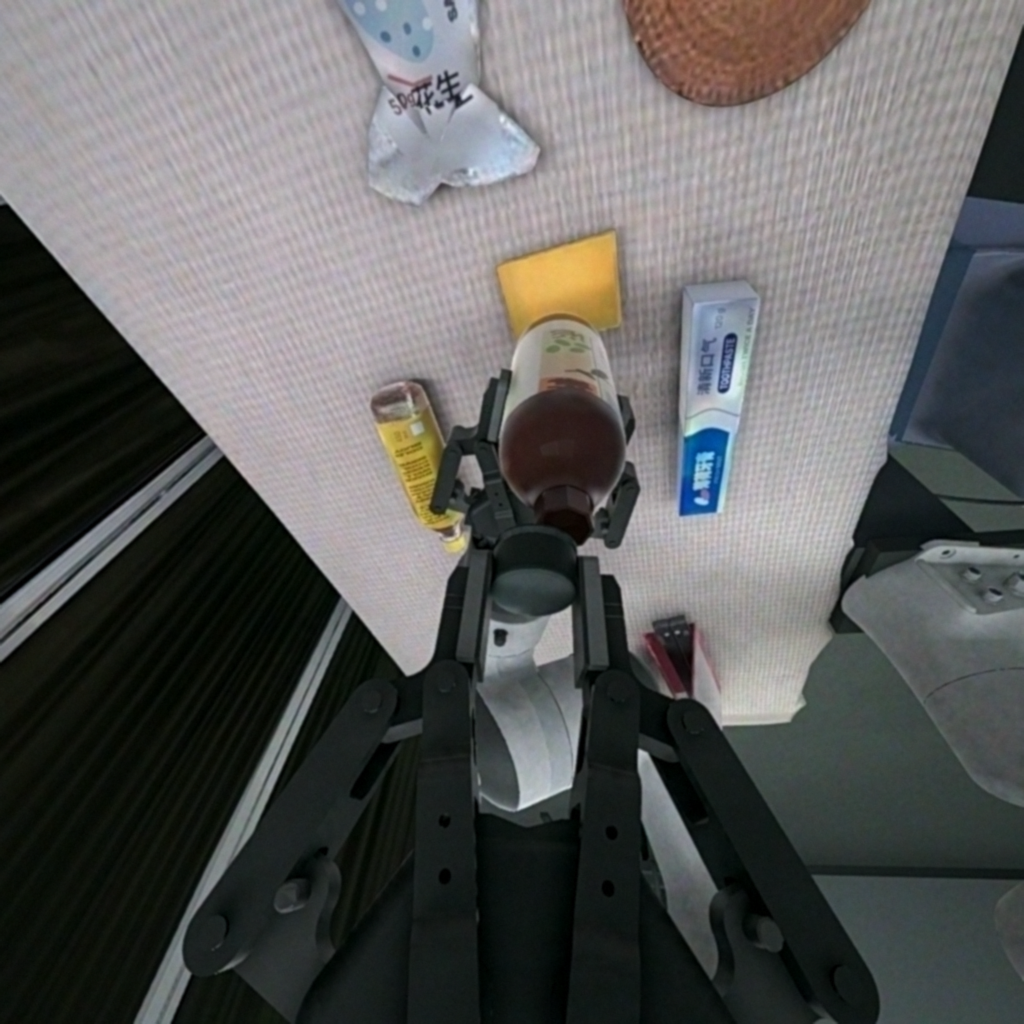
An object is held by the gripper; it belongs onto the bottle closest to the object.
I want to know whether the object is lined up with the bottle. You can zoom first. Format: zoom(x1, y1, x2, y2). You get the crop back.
zoom(400, 450, 620, 670)
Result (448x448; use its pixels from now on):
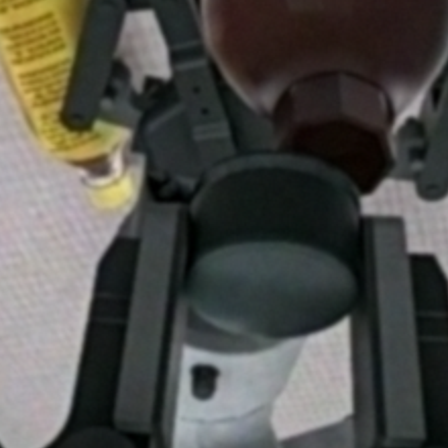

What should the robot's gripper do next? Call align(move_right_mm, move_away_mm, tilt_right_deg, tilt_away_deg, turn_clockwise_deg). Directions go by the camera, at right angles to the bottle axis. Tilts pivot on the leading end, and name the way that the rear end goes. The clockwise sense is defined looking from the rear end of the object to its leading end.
align(11.0, 6.7, 1, -5, 0)

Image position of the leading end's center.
[274, 207]

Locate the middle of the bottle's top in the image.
[334, 160]

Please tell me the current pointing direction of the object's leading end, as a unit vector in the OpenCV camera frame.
[0.07, -0.72, 0.69]

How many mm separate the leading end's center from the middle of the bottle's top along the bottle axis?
19.2 mm

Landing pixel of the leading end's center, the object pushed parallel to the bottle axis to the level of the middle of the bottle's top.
[276, 134]
